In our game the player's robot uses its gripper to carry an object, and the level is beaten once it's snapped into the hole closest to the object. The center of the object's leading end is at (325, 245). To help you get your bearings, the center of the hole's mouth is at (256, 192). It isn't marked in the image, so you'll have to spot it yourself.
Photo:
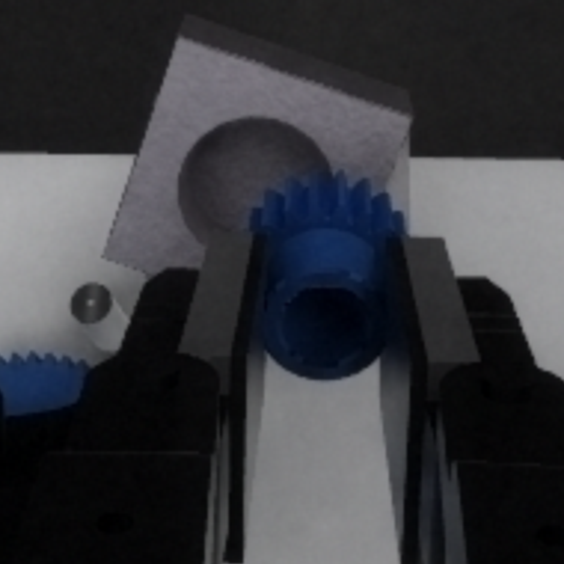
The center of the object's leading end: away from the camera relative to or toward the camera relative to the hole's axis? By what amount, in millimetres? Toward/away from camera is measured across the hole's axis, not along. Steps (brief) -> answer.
Leading end at (325, 245), hole at (256, 192)
Gap along the axis ≈ 21.7 mm
Pushed straight in, it lands at (324, 190)
Its miss has a component of 5.2 px toward the camera
Scale that way ≈ 6.39 px/mm
Offset = 5.2 / 6.39 = 0.8 mm
So: toward, 0.8 mm
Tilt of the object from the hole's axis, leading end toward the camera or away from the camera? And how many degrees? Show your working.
Leading end at (325, 245)
20 mm back along its center line: (325, 325)
If it were straight, that would be at (326, 308)
The difference has a component of 17.0 px away from the camera
At about 7.84 px/mm, that's 17.0 / 7.84 = 2.2 mm
Its back end leans asin(2.2 / 20) = 6° that way, so its leading end points toward the camera
So: toward, 6°
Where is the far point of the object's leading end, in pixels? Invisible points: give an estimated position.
(320, 318)
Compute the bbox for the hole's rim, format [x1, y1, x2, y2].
[177, 116, 334, 265]
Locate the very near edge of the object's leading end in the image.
(330, 168)
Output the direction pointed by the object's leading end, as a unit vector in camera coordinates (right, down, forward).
[0.01, -0.35, 0.94]
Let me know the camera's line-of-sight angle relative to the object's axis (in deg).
28°
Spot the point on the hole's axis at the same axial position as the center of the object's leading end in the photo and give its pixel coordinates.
(249, 247)
